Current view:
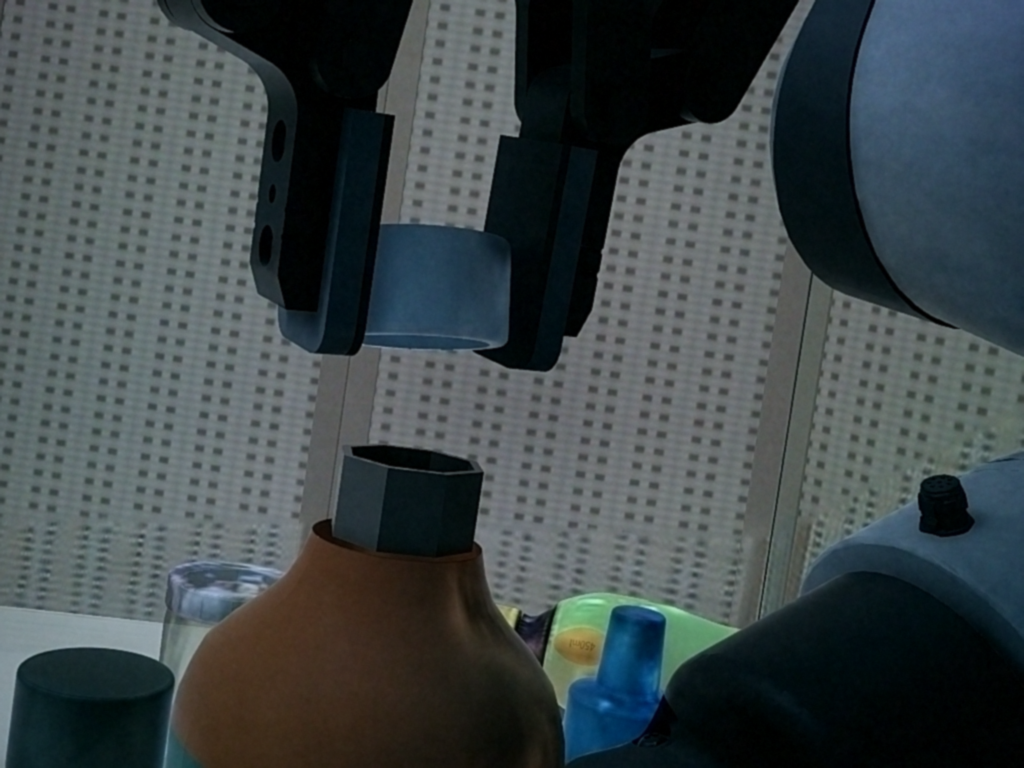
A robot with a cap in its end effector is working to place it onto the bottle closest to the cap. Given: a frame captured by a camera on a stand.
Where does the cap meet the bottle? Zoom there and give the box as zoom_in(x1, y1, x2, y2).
zoom_in(240, 210, 590, 560)
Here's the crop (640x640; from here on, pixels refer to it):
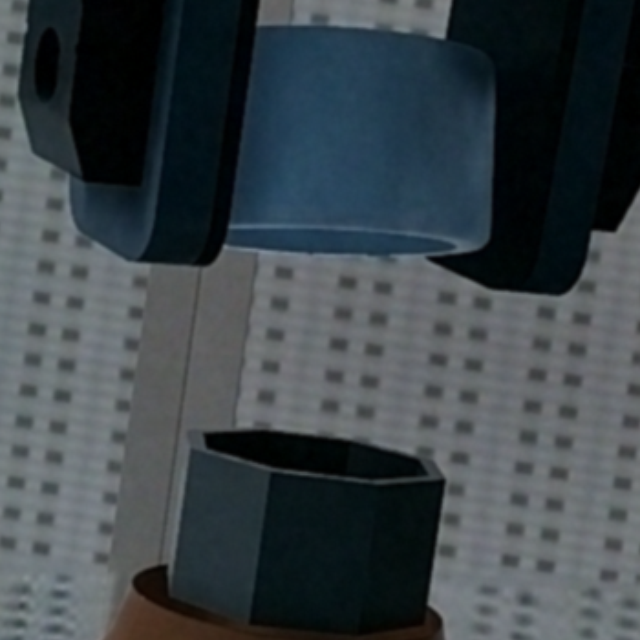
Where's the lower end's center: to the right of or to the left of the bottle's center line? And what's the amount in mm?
1.8 mm left
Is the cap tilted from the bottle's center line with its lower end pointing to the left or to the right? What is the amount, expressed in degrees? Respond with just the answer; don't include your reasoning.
5.9° right
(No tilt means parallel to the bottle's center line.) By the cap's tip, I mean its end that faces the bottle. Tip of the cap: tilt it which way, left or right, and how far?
5.9° to the left
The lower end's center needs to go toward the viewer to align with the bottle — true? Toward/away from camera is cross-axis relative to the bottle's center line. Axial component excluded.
Yes
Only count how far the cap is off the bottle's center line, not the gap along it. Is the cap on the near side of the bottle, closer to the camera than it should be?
No
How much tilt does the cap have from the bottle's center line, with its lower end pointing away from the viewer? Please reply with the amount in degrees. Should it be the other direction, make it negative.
-10.6
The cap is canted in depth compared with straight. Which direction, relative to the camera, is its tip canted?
Toward the camera
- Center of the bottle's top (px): (315, 453)
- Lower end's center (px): (324, 242)
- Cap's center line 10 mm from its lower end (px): (329, 131)
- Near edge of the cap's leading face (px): (323, 225)
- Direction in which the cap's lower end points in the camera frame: [-0.03, 1.00, -0.07]
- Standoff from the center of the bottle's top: 18.6 mm
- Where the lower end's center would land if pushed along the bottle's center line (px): (295, 444)
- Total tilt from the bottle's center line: 12.1°
